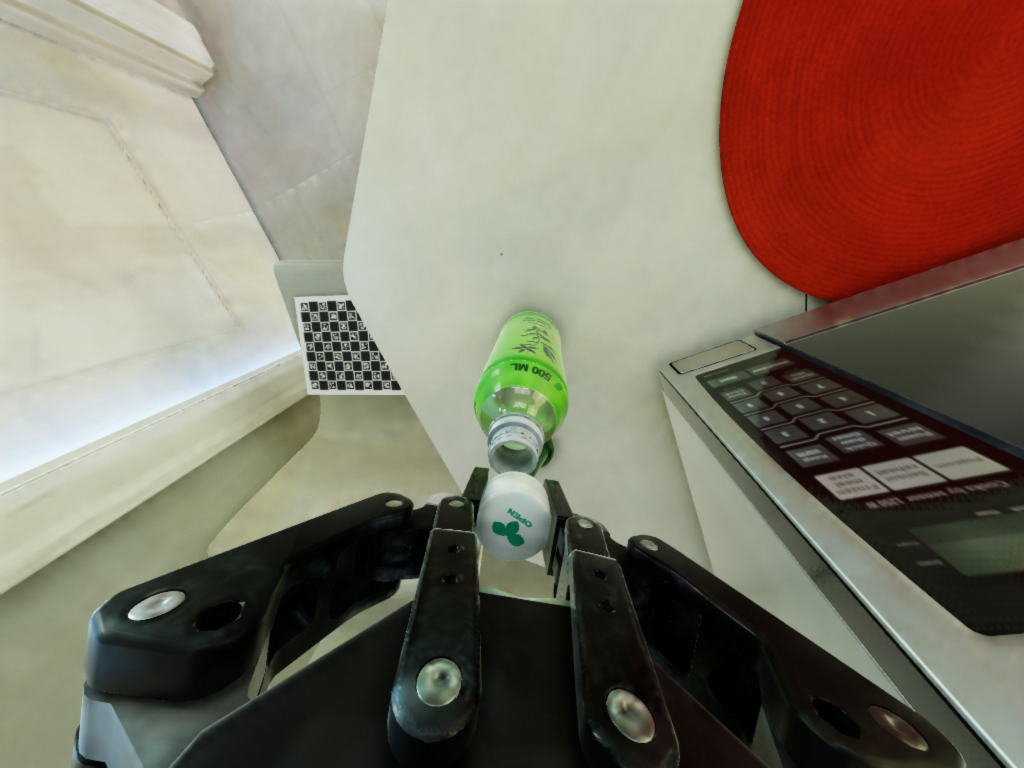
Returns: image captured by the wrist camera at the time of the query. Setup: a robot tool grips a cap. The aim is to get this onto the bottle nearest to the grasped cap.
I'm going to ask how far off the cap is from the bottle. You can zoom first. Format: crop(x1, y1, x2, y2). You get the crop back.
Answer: crop(460, 380, 640, 560)
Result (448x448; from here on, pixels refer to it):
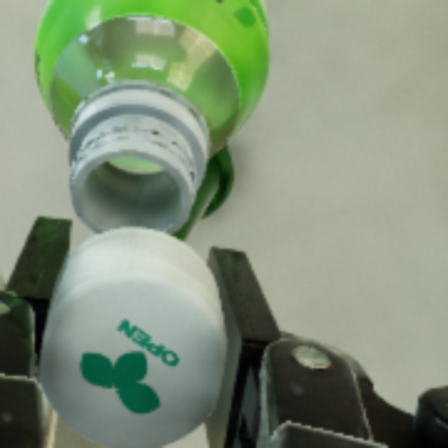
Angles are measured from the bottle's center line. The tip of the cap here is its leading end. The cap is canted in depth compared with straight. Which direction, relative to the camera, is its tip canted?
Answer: Away from the camera
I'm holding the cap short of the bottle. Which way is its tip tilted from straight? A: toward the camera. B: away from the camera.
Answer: B
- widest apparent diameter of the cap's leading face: 171 px
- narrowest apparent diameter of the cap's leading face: 161 px
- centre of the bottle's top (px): (131, 199)
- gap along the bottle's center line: 26.7 mm
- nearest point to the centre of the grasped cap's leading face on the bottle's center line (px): (116, 301)
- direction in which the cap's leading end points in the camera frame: [0.02, -0.12, 0.99]
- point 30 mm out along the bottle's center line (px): (114, 317)
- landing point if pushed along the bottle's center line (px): (146, 203)
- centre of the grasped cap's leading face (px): (134, 306)
